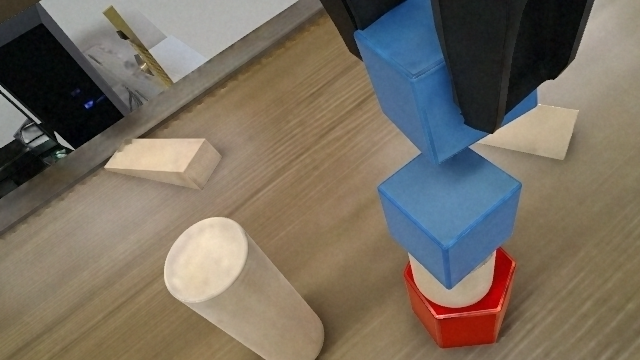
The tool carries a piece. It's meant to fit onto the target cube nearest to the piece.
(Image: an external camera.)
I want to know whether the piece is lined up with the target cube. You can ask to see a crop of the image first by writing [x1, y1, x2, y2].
[280, 10, 580, 310]
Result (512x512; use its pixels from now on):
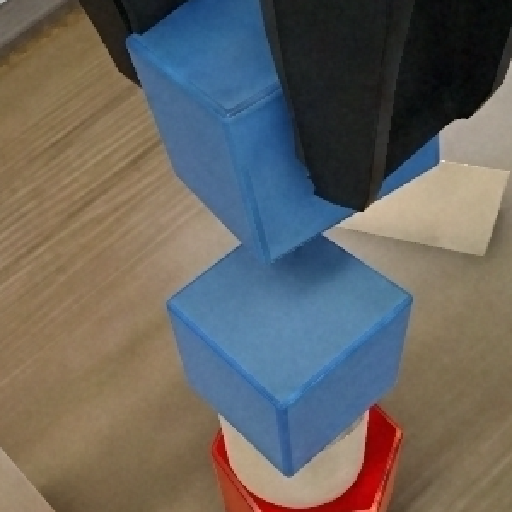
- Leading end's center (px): x=295, y=170
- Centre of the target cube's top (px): x=283, y=299
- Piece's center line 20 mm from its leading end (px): x=275, y=68
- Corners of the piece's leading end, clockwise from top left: x=172, y=174, x=320, y=85, x=443, y=165, x=266, y=271
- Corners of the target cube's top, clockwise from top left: x=160, y=301, x=285, y=206, x=420, y=296, x=281, y=411
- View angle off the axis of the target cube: 35°
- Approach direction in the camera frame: [0.26, 0.59, 0.77]
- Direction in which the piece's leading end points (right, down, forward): [0.37, 0.61, 0.70]
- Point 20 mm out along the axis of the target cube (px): x=279, y=217
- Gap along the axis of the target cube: 12.3 mm
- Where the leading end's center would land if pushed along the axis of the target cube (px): x=297, y=220
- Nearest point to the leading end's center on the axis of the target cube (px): x=280, y=251
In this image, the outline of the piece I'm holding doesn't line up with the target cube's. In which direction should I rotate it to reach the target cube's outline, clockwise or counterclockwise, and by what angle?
Counterclockwise, 11°.
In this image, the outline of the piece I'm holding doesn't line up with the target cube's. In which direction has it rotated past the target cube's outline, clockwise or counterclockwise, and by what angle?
Clockwise, 11°.
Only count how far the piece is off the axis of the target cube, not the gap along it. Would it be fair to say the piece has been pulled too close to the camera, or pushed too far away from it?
pushed
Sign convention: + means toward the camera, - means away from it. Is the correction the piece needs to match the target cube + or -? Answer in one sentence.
The correction is +.
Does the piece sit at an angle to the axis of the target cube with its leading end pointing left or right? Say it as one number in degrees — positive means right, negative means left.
7
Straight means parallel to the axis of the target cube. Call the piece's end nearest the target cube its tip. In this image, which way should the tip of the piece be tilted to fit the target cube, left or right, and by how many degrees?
Left, 7 degrees
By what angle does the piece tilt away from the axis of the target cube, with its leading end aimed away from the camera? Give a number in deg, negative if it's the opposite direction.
-3
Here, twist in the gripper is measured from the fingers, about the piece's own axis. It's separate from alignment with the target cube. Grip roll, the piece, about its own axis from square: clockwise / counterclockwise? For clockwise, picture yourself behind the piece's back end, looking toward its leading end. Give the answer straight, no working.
Clockwise
